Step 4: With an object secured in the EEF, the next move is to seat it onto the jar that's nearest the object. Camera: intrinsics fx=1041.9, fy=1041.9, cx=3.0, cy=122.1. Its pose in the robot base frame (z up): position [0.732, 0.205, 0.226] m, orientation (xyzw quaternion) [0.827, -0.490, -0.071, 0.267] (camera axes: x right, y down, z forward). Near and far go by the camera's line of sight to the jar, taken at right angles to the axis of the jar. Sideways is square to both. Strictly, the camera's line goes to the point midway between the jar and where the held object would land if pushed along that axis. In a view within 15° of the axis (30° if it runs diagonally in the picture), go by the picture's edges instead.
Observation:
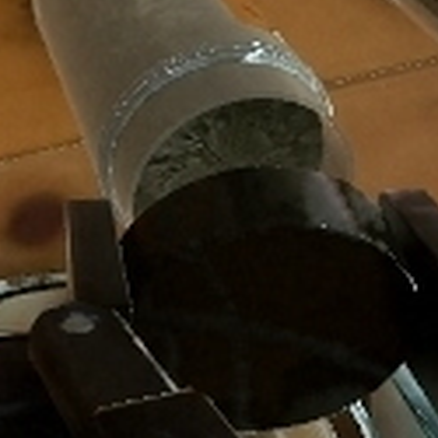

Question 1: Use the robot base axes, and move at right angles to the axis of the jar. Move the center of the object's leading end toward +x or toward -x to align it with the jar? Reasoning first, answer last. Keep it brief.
Move to the right ≈ 5.2 mm, along [0.87, -0.49, 0.00]
Move away from the viewer ≈ 0.9 mm, along [-0.49, -0.87, 0.00]
x: 5.2 × 0.87 + 0.9 × -0.49 = 4.1 mm
Answer: +x

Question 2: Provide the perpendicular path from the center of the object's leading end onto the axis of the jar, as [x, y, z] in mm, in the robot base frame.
[4.1, -3.3, 0.0]

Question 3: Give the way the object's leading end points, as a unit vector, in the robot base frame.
[0.16, -0.09, -0.98]

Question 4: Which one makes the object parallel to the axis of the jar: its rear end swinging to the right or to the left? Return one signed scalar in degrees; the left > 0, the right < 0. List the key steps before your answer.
Leading end at [250, 276]
10 mm back along its center line: [262, 325]
If it were straight, that would be at [274, 320]
The difference has a component of 12.4 px to the left
At about 6.9 px/mm, that's 12.4 / 6.9 = 1.8 mm
Its rear end leans asin(1.8 / 10) = 10° that way, so its leading end points to the right
Answer: -10
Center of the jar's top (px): [241, 194]
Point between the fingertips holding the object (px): [239, 249]
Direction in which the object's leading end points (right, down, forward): [0.01, -0.59, 0.81]
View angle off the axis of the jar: 41°
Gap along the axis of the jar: 18.8 mm
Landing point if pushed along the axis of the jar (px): [212, 205]
